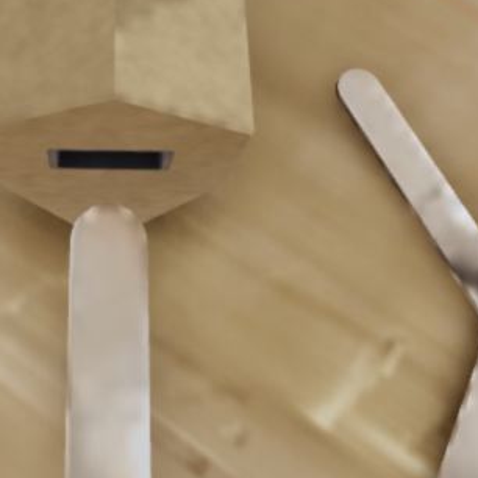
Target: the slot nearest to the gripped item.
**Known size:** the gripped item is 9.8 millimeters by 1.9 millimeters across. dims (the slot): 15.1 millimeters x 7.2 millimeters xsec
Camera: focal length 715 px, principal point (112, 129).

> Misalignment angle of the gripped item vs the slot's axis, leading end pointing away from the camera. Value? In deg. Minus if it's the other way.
-3

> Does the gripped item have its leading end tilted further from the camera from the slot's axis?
no

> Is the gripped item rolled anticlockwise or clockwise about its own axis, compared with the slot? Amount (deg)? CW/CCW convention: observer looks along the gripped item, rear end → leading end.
20° clockwise

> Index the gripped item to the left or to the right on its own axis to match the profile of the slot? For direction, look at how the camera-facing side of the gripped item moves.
left

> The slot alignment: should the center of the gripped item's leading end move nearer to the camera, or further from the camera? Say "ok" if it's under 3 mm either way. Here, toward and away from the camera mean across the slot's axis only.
further

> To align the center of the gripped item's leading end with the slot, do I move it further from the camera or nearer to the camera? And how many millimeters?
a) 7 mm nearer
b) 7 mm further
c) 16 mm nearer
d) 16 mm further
b
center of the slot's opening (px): (110, 160)
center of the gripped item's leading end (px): (109, 204)
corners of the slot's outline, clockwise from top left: (55, 150), (166, 152), (161, 169), (57, 167)
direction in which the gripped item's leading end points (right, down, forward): [0.00, -0.94, 0.33]
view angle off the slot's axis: 70°
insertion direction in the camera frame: [0.01, -0.93, 0.38]
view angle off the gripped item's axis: 77°
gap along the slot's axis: 9 mm
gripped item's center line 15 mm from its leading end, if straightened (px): (108, 326)
